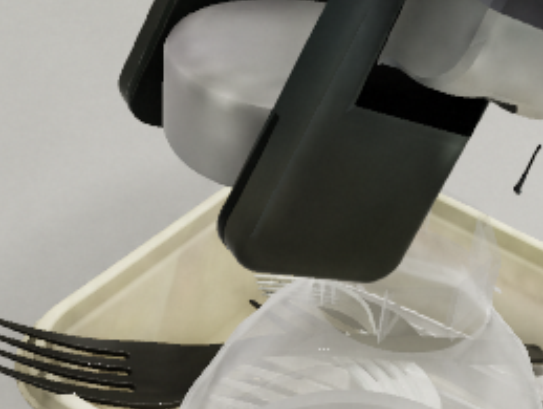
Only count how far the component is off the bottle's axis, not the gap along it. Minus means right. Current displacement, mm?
17.3 mm
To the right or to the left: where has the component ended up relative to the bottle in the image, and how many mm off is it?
To the left, 17.3 mm
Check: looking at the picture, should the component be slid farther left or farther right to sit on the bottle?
Farther right
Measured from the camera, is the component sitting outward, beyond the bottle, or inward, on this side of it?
Outward
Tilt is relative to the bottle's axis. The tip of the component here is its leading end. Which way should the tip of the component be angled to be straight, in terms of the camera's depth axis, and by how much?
Away from the camera, 3°
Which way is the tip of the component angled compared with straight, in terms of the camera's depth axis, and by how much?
Toward the camera, 3°
